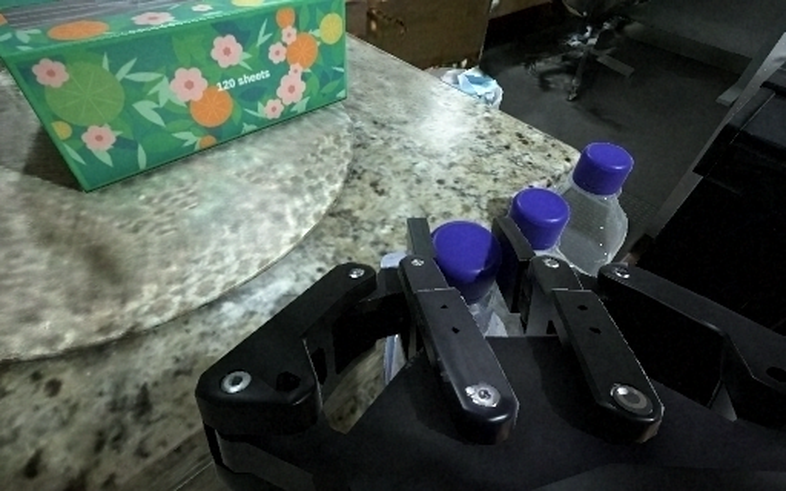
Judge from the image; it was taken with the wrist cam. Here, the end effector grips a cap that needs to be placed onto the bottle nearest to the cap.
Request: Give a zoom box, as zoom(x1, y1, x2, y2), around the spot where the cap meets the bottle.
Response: zoom(400, 190, 560, 350)
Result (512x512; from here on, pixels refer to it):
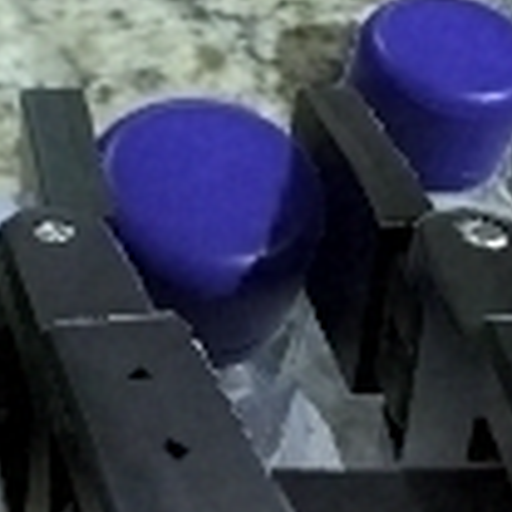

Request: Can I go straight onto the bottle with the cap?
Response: Not yet. Swing the cap's top 3° away from the camera, pivoting on its lower end. Shift the cap 6.8 mm right and 3.0 mm toward the camera. Then slide it straight on.

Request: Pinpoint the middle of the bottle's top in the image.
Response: [219, 330]

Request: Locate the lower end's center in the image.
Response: [179, 276]

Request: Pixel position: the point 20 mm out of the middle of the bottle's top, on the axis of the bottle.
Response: [251, 229]

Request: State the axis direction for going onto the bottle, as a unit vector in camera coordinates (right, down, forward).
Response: [-0.05, 0.68, 0.73]

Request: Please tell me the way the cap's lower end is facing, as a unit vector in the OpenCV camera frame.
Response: [-0.05, 0.64, 0.77]

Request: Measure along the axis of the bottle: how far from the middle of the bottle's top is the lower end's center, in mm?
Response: 4.5 mm

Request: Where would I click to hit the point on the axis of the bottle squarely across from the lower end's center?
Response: [226, 309]

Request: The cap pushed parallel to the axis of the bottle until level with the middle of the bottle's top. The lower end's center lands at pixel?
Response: [173, 298]

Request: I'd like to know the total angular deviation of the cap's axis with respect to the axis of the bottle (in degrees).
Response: 4
